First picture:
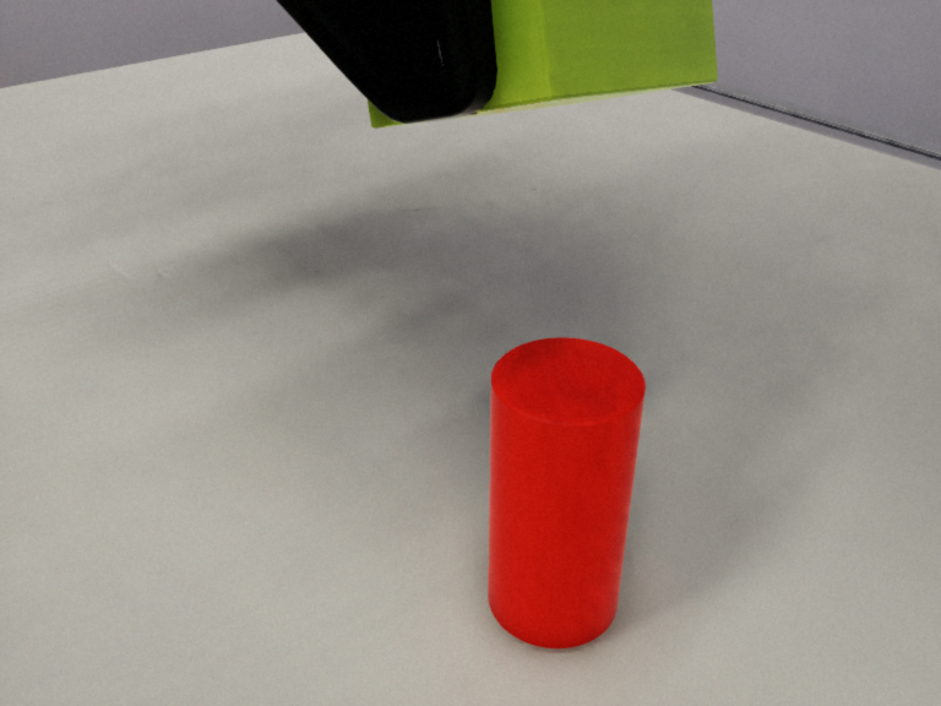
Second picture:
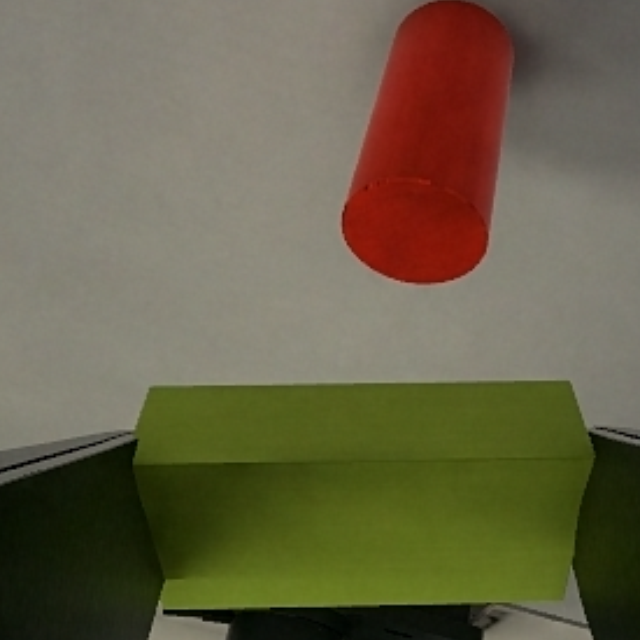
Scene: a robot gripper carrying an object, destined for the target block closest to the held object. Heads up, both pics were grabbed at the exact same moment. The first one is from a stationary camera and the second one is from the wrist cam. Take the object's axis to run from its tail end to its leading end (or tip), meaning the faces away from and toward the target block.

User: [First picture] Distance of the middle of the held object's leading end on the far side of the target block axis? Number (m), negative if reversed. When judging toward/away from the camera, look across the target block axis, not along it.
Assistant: 0.002

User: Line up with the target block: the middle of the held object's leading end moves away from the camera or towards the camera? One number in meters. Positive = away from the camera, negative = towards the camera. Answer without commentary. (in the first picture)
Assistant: -0.002

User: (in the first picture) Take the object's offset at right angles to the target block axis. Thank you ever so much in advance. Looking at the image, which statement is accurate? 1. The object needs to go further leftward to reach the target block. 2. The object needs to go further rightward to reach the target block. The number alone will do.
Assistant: 2

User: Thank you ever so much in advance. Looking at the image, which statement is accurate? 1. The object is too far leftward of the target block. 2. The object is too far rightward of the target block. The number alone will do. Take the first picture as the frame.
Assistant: 1

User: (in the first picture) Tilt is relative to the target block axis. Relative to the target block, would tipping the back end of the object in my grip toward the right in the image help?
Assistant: Yes

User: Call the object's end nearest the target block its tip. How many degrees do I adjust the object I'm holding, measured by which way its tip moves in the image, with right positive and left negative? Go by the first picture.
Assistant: -10.0°

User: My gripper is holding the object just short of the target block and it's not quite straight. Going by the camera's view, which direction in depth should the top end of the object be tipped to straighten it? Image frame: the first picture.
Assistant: Toward the camera

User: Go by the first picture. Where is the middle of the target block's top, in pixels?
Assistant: (567,376)

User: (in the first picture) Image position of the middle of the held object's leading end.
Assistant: (562,103)

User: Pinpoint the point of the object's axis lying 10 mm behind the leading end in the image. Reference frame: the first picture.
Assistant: (553,25)

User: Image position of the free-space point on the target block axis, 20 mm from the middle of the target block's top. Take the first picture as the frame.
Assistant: (575,264)

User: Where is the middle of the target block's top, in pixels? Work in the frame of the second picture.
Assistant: (413,236)

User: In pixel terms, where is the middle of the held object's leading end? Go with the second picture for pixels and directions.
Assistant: (362,458)

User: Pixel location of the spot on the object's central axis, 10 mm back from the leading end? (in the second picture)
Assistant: (362,519)

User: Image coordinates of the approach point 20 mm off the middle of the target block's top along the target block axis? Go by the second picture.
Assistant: (392,332)

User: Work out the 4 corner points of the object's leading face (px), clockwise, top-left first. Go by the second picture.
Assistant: (148,384), (571,378), (545,521), (181,528)

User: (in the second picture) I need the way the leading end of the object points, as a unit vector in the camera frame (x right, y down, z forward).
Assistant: [-0.03, -0.60, 0.80]

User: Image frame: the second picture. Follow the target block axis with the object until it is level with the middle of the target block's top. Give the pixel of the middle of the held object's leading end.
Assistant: (414,220)

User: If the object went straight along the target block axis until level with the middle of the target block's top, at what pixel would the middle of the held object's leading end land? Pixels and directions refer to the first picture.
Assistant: (547,368)
